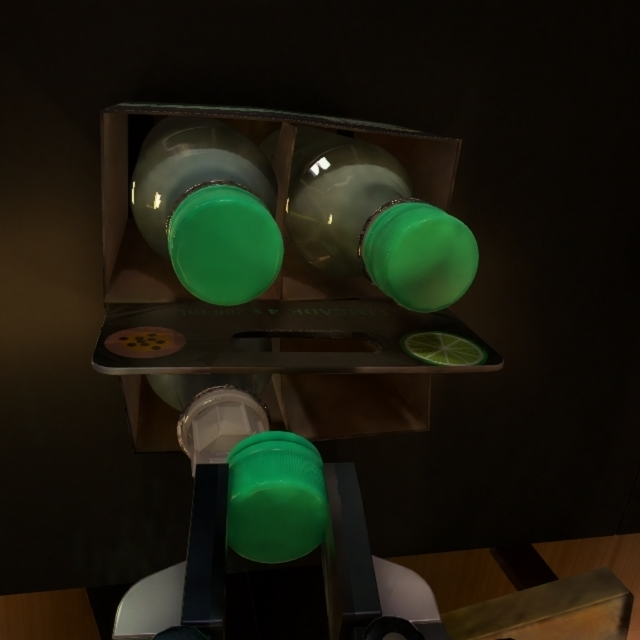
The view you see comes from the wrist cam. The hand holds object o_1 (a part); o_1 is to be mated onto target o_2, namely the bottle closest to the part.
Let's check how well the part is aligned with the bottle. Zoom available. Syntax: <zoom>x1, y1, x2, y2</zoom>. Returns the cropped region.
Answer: <zoom>140, 350, 390, 600</zoom>
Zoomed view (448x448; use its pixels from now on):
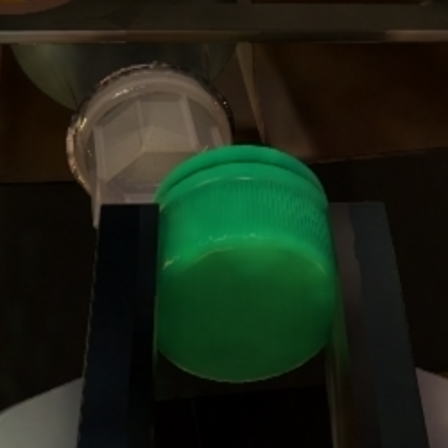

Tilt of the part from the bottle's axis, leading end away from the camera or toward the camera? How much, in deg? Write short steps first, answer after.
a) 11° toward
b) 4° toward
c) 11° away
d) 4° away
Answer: Leading end at (238, 216)
10 mm back along its center line: (242, 268)
If it were straight, that would be at (252, 261)
The difference has a component of 4.5 px away from the camera
At about 6.11 px/mm, that's 4.5 / 6.11 = 0.7 mm
Its back end leans asin(0.7 / 10) = 4° that way, so its leading end points toward the camera
So: b

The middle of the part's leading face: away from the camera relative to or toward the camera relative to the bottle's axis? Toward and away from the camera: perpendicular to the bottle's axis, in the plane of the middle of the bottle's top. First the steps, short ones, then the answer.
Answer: Leading end at (238, 216), bottle at (163, 201)
Gap along the axis ≈ 9.1 mm
Pushed straight on, it lands at (228, 179)
Its miss has a component of 3.6 px toward the camera
Scale that way ≈ 5.68 px/mm
Offset = 3.6 / 5.68 = 0.6 mm
So: Toward

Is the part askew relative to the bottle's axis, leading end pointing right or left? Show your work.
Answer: Leading end at (238, 216)
10 mm back along its center line: (242, 268)
If it were straight, that would be at (252, 261)
The difference has a component of 10.9 px left
At about 7.71 px/mm, that's 10.9 / 7.71 = 1.4 mm
Its back end leans asin(1.4 / 10) = 8° that way, so its leading end points right
So: Right

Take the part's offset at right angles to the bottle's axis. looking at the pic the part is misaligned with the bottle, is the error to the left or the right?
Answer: to the right

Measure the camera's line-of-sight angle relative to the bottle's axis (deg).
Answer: 35°

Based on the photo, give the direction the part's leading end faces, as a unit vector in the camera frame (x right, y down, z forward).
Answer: [-0.12, -0.45, 0.88]

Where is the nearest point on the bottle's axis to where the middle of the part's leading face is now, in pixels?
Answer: (171, 239)
